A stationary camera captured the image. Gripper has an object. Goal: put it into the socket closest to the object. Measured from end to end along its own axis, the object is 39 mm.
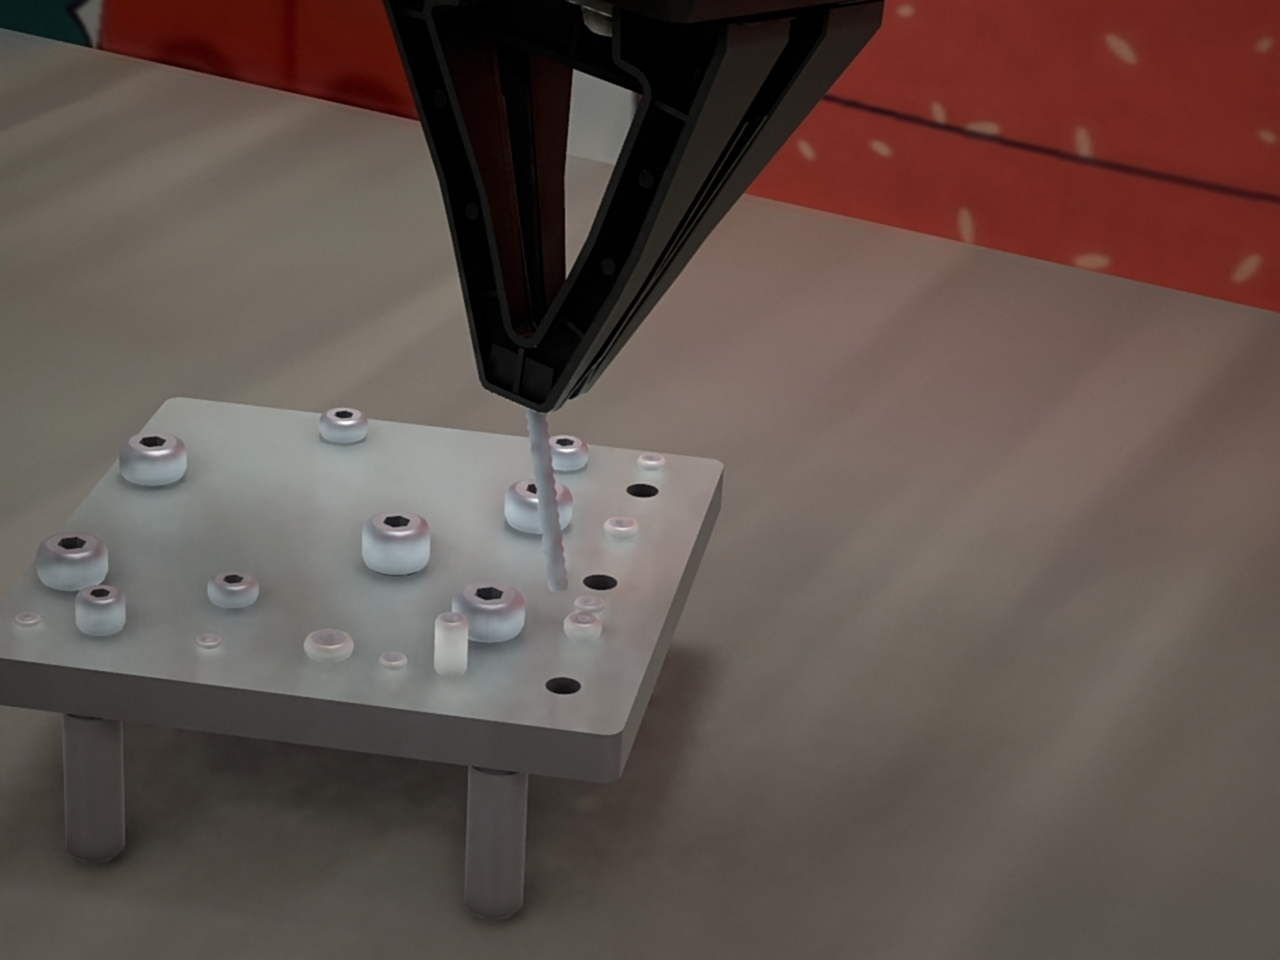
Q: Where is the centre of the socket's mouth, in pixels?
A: [563, 685]
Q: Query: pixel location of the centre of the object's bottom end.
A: [558, 589]
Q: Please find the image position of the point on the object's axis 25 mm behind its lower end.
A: [539, 440]
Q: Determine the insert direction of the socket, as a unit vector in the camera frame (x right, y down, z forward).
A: [-0.05, 0.91, 0.42]
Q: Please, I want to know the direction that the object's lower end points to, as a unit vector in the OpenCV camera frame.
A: [0.12, 0.98, 0.14]
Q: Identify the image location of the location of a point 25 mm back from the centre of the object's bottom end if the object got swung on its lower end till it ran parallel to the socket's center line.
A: [564, 451]
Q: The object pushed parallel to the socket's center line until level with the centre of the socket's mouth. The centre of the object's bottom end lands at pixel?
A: [554, 681]
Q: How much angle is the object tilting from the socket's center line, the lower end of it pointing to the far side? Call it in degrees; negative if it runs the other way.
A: -16
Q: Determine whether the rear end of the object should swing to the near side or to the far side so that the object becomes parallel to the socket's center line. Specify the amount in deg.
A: near side, 16°
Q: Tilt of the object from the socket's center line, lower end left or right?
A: right
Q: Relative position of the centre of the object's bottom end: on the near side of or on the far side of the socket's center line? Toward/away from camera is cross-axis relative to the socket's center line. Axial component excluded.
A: far side
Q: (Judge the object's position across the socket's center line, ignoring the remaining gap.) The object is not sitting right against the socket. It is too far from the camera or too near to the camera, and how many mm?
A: Too far from the camera, by 1.4 mm.
